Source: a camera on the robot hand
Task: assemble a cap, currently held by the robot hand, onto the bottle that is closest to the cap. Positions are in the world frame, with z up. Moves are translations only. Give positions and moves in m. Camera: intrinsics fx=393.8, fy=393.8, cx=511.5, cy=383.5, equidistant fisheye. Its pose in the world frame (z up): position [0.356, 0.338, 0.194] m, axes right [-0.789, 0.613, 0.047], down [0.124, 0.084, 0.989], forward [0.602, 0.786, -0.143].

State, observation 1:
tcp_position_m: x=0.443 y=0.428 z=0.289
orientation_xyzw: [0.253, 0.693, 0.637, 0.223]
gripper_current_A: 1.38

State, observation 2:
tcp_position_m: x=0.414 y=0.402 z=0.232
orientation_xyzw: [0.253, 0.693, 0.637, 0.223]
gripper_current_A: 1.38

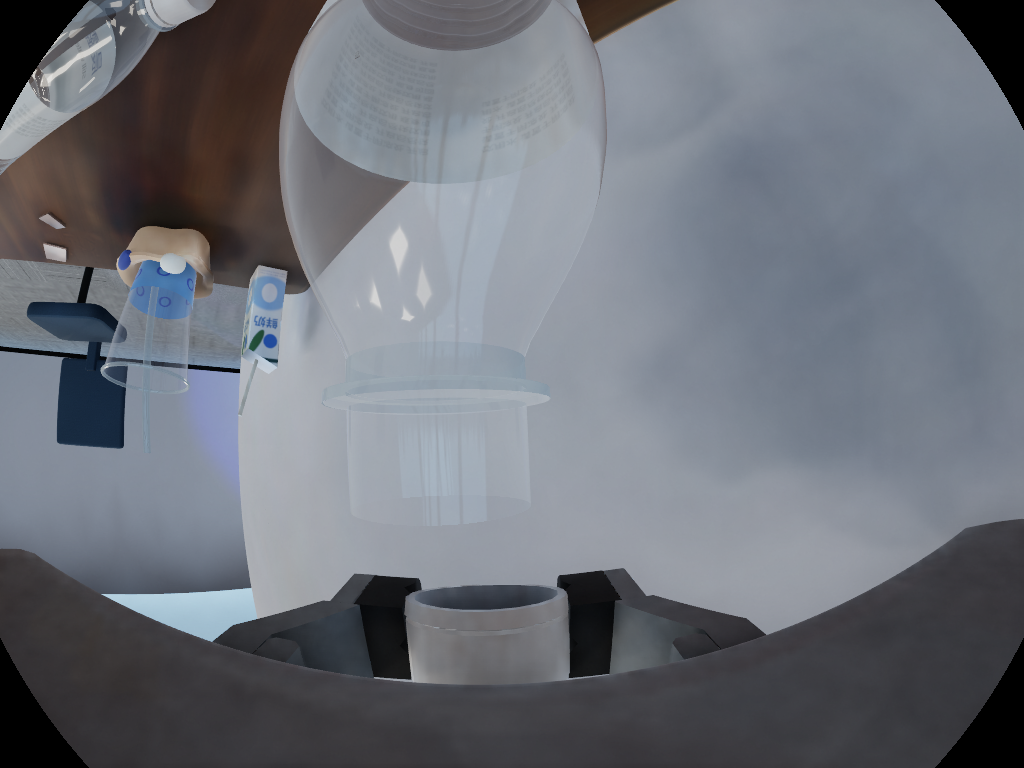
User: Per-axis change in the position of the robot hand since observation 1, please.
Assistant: x=-0.029 y=-0.026 z=-0.057
